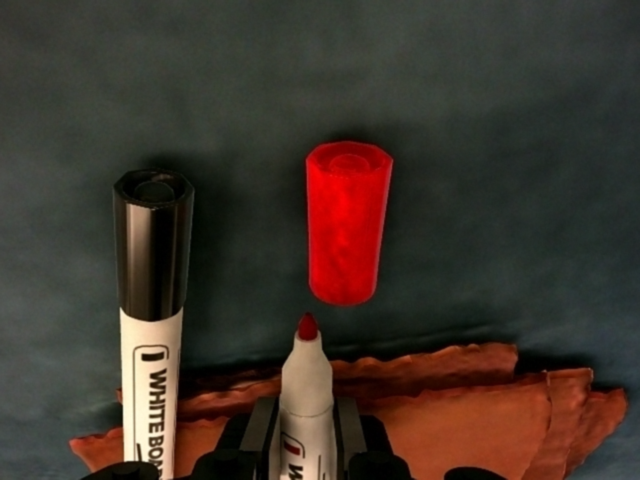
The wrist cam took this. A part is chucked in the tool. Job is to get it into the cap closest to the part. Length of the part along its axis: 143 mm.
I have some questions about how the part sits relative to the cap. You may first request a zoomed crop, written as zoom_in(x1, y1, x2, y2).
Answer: zoom_in(200, 230, 410, 440)
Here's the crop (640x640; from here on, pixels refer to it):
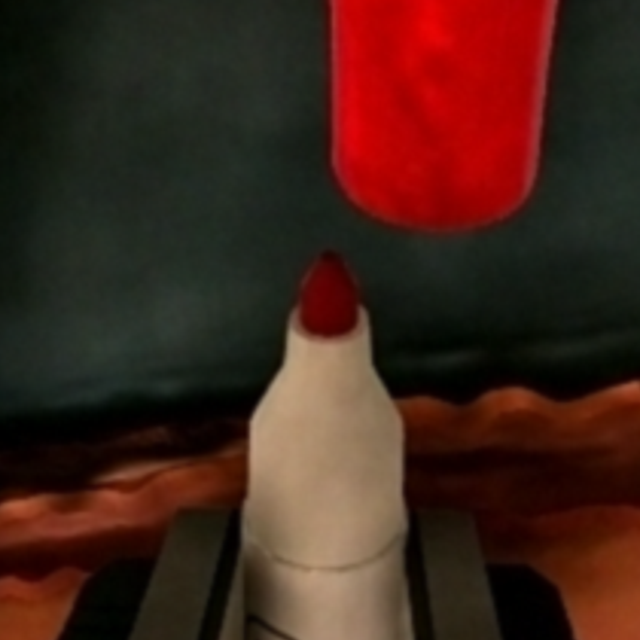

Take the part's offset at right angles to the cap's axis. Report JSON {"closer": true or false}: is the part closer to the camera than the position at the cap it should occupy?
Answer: {"closer": false}

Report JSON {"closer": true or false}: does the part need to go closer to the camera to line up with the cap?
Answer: {"closer": true}

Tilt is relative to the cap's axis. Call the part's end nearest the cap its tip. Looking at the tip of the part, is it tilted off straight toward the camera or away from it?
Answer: Away

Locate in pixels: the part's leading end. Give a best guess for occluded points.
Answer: [330, 256]

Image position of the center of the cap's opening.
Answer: [435, 167]

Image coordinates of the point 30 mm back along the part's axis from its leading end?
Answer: [324, 546]

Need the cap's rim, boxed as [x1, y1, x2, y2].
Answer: [346, 115, 524, 224]

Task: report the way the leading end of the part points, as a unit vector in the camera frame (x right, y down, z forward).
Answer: [0.03, -0.90, -0.44]

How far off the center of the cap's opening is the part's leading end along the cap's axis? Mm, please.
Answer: 11.0 mm

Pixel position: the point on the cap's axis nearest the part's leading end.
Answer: [428, 280]

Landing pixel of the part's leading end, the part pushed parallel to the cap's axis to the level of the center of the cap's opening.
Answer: [331, 144]
